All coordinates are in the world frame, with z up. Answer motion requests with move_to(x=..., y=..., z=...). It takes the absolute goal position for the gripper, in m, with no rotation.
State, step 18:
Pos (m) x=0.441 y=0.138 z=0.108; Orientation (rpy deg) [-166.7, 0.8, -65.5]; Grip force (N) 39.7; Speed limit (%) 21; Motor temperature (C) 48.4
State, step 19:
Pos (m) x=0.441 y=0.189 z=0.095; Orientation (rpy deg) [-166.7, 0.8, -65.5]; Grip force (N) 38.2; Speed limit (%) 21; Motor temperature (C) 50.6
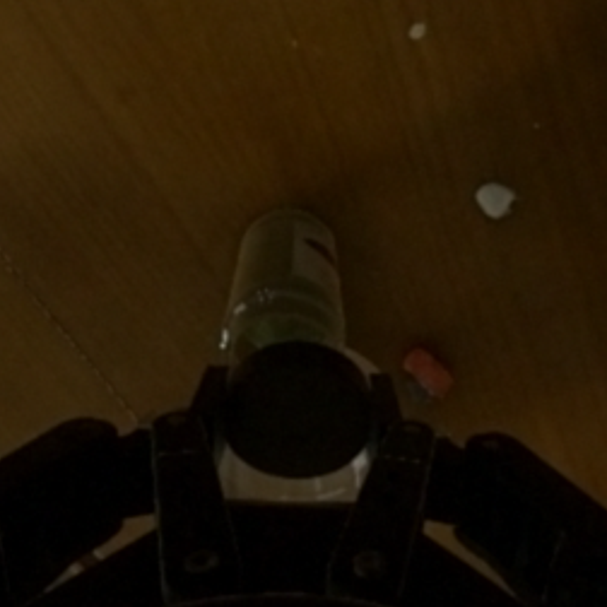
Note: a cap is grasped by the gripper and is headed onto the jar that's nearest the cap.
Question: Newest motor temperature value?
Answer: 50.6 C
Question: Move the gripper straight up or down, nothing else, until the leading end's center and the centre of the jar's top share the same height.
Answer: move_to(x=0.441, y=0.189, z=0.079)
